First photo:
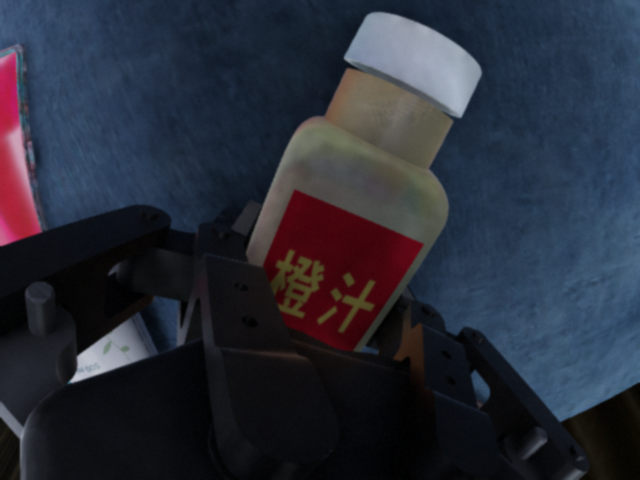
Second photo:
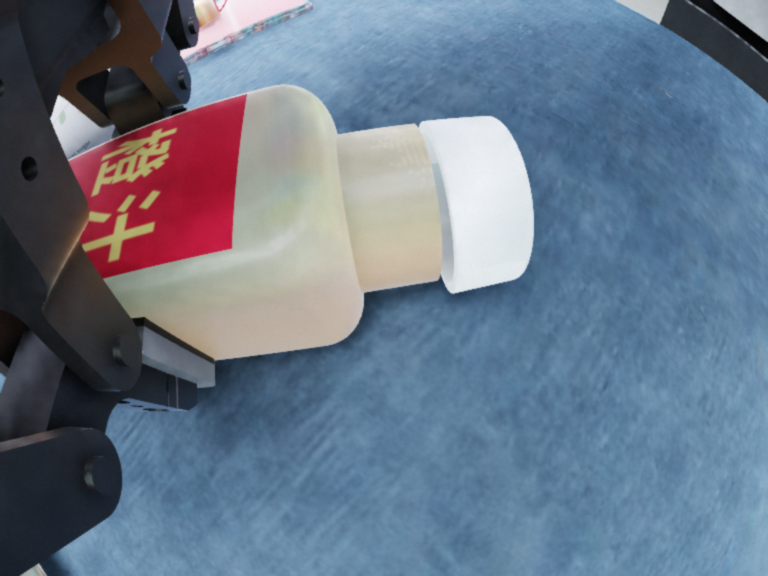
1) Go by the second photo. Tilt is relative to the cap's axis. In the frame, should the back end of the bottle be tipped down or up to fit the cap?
down
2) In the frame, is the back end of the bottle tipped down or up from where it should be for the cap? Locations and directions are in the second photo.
up
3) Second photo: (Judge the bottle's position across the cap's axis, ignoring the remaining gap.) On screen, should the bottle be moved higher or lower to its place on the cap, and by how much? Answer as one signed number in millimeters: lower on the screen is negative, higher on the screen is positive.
-2 mm
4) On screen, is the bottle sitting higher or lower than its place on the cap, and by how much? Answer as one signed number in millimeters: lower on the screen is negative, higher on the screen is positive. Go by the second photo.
+2 mm
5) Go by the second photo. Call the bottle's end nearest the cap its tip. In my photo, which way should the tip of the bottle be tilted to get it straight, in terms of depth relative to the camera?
Toward the camera
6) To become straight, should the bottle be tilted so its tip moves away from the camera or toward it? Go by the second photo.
It should be tilted so its tip moves toward the camera.
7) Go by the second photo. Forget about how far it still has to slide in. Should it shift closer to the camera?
No
